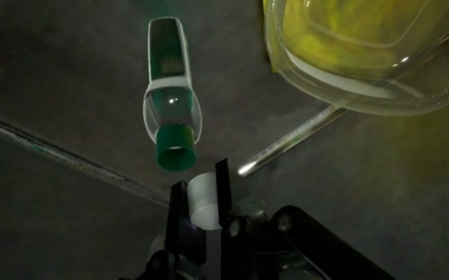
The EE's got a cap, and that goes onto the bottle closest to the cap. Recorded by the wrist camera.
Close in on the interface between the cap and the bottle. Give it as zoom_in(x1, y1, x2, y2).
zoom_in(110, 110, 280, 280)
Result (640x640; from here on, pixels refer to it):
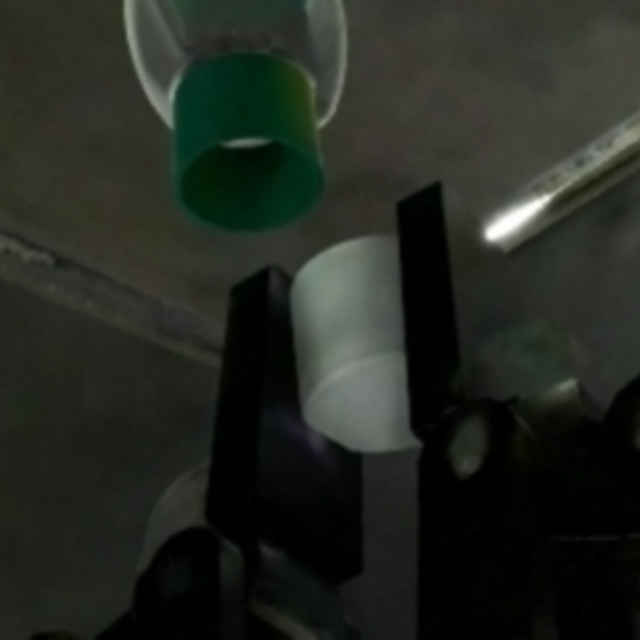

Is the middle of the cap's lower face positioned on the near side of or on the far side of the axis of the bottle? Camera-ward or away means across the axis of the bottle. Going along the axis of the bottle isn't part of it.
far side

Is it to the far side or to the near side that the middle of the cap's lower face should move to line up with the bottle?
near side

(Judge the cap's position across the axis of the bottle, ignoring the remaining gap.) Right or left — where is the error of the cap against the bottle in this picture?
Right

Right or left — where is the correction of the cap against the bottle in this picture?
Left

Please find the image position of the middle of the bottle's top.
(249, 185)

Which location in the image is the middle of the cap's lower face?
(373, 288)

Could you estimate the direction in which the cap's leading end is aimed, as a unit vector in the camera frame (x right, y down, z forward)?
[-0.17, -0.69, 0.71]

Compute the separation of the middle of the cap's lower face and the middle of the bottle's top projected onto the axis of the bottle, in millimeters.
11.8

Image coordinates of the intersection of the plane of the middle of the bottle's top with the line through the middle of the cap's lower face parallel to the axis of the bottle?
(363, 222)
